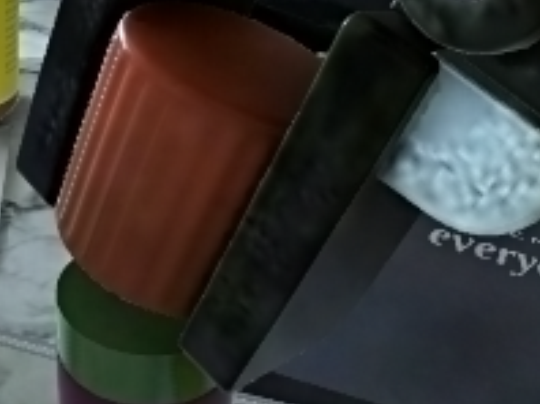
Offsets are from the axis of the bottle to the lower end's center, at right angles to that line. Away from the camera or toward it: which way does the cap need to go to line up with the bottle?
toward

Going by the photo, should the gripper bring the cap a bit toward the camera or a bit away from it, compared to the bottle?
A bit toward the camera, 0.9 mm.

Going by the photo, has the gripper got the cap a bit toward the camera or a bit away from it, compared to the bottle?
A bit away from the camera, 0.9 mm.

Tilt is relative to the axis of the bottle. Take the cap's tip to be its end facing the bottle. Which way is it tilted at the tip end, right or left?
left

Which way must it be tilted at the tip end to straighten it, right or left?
right

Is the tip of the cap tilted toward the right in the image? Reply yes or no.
no

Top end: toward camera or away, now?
toward

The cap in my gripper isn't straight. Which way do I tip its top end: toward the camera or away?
Away from the camera.

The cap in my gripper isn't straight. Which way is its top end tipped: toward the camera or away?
Toward the camera.

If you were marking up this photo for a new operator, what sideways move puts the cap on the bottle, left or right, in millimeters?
Left, 1.3 mm

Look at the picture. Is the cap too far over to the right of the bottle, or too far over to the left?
right

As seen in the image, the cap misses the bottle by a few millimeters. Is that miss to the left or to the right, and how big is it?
To the right, 1.3 mm
